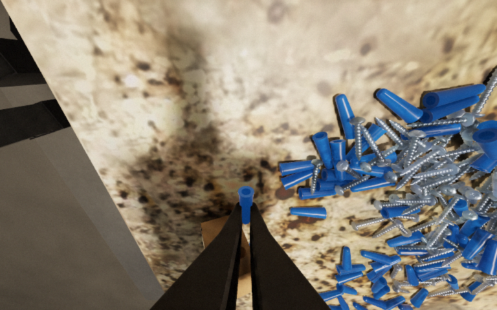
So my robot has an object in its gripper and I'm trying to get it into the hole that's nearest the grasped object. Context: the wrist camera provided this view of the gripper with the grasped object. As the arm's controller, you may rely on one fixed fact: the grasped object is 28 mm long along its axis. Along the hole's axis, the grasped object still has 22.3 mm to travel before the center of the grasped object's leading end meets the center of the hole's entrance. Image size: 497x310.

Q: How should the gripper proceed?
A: Swing the object's back end 5° farther from the camera, pivoting on its leading end. Move the object 3.6 mm left and 6.8 mm closer to the camera. Then push it straight in.
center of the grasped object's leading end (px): [245, 221]
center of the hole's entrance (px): [239, 252]
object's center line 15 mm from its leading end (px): [246, 206]
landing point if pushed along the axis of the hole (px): [245, 243]
